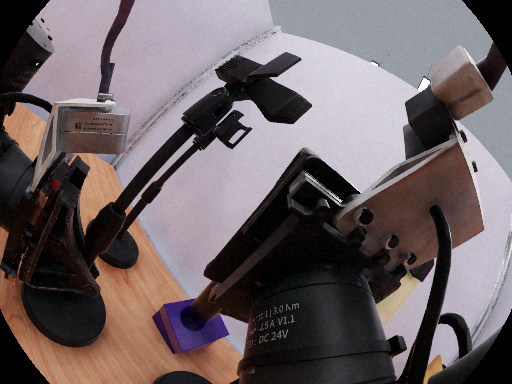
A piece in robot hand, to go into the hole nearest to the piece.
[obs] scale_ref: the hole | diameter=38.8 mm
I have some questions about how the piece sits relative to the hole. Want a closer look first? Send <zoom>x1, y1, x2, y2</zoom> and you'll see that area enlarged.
<zoom>140, 250, 240, 350</zoom>
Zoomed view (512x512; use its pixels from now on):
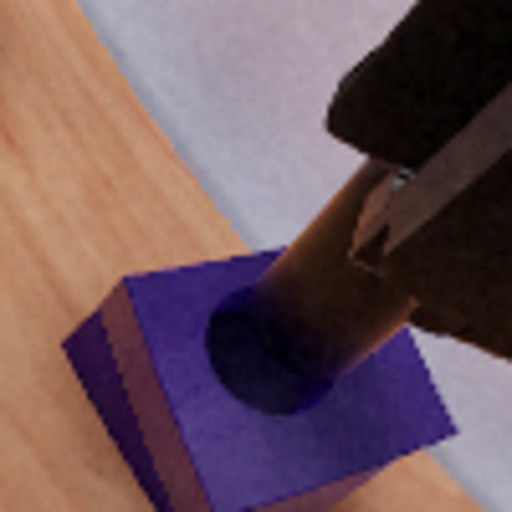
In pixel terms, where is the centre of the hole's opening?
(273, 349)
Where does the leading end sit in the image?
(305, 323)
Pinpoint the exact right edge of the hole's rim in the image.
(338, 369)
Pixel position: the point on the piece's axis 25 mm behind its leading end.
(343, 287)
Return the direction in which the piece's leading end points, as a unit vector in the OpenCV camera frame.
[-0.57, 0.76, 0.31]
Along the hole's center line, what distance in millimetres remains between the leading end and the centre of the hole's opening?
Unclear from this far: roughly 3 to 34 mm. A closer look would settle it.
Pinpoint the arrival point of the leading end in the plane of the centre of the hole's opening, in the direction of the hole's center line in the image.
(294, 330)
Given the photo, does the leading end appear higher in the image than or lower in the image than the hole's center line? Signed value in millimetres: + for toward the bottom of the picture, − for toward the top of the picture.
-8
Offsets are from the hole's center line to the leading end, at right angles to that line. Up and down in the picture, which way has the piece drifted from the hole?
Up
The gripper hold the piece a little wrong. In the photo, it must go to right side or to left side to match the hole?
Left side
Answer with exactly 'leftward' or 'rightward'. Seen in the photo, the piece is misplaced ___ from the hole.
rightward
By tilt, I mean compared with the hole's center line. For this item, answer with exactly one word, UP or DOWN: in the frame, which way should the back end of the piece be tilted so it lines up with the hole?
DOWN
